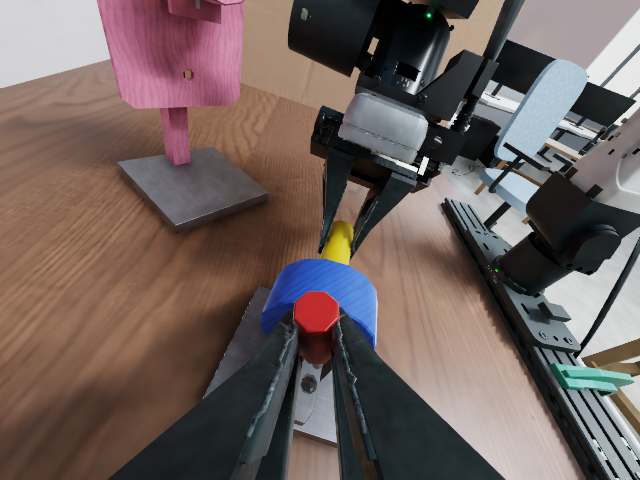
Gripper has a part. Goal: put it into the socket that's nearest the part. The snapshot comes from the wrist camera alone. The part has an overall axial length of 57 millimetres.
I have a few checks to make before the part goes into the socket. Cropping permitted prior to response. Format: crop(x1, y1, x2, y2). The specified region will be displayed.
crop(270, 320, 370, 420)
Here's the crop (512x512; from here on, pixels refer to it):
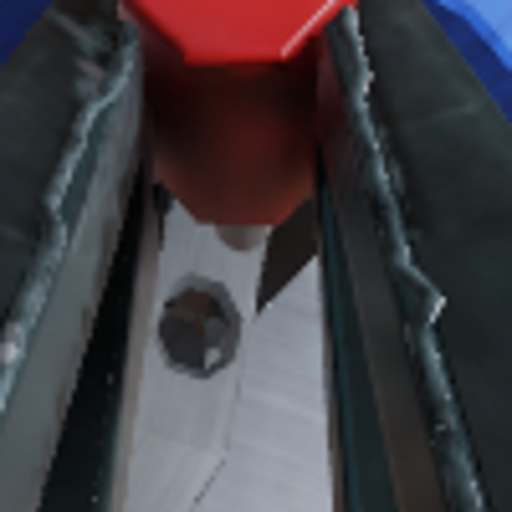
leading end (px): (243, 239)
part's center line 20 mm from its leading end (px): (242, 162)
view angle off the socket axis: 21°
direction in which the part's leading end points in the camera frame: [0.00, 0.69, 0.72]
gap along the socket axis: 10.5 mm
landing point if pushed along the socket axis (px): (214, 275)
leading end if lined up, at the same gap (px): (225, 291)
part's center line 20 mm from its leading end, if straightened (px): (310, 159)
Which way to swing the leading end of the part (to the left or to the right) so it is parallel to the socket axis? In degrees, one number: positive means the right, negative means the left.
-17
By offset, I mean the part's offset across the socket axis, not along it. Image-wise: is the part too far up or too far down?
Too far up
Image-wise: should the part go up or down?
Down
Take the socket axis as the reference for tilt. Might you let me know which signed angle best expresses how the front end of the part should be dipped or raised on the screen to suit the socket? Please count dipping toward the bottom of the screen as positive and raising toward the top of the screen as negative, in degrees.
+2°
